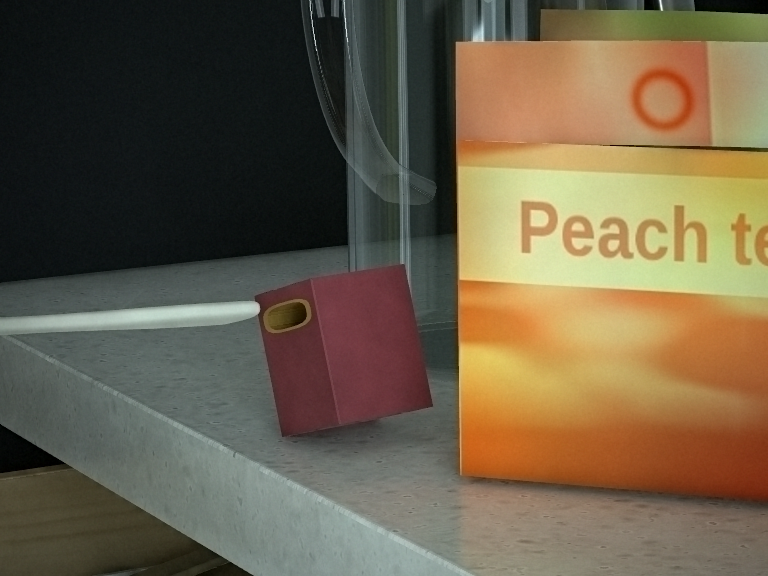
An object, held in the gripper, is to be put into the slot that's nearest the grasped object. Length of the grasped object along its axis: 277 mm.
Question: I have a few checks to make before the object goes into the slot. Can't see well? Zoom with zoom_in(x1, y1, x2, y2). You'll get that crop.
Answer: zoom_in(0, 170, 360, 530)
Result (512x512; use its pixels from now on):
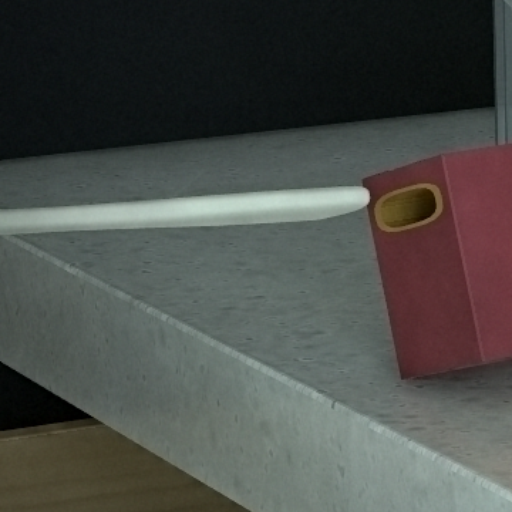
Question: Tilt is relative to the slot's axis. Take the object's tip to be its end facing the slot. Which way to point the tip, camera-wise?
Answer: Toward the camera.
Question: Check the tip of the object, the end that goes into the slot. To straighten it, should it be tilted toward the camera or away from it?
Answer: Toward the camera
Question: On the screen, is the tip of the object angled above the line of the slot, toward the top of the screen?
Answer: No
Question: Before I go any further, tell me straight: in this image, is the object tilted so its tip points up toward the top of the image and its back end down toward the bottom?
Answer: No
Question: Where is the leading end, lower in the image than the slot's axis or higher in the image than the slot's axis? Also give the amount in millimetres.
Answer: 4 mm higher
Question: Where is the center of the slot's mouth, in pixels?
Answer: (408, 207)
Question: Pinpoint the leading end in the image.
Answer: (342, 202)
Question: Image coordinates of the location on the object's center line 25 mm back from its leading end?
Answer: (264, 207)
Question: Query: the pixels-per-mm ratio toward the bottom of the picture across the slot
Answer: 4.3
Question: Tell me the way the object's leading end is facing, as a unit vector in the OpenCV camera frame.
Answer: [0.66, -0.04, 0.75]
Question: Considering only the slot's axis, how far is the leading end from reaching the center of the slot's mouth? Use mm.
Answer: 18 mm
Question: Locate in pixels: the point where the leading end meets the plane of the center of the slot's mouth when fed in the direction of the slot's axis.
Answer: (408, 192)
